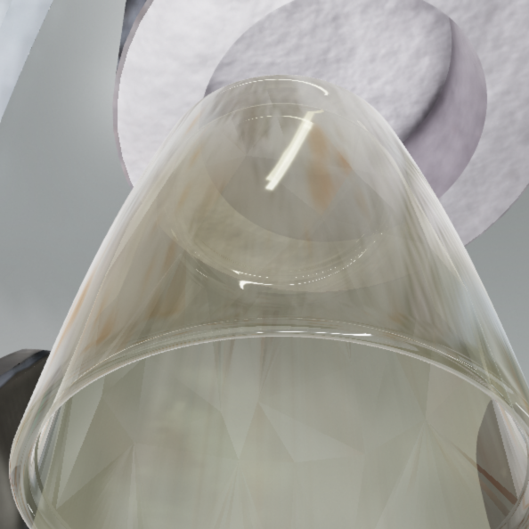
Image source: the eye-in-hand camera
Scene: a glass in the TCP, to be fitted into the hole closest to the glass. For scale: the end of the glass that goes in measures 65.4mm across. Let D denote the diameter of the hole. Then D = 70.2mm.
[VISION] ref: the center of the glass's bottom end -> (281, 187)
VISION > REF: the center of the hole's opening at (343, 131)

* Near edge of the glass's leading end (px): (251, 75)
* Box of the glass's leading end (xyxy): [157, 71, 406, 280]
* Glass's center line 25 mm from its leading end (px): (281, 262)
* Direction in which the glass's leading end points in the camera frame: [0.01, -0.67, 0.74]
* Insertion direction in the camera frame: [-0.08, -0.68, 0.73]
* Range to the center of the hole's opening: 18.5 cm
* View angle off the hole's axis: 33 degrees
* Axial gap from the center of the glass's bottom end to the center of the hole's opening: 24 mm
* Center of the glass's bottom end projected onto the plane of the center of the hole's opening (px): (272, 130)
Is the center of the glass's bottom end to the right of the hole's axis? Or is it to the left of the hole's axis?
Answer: Left
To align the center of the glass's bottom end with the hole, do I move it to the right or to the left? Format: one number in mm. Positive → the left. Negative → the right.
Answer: -17
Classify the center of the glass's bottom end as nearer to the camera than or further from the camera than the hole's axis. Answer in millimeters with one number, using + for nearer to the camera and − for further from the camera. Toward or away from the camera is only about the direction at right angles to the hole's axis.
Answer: 5
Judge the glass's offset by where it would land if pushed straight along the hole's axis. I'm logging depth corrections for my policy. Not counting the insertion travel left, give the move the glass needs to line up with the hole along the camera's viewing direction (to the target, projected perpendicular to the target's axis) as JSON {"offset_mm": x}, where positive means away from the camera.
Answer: {"offset_mm": 5}
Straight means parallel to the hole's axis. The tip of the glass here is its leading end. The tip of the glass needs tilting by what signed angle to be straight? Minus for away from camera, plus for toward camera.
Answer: +2°
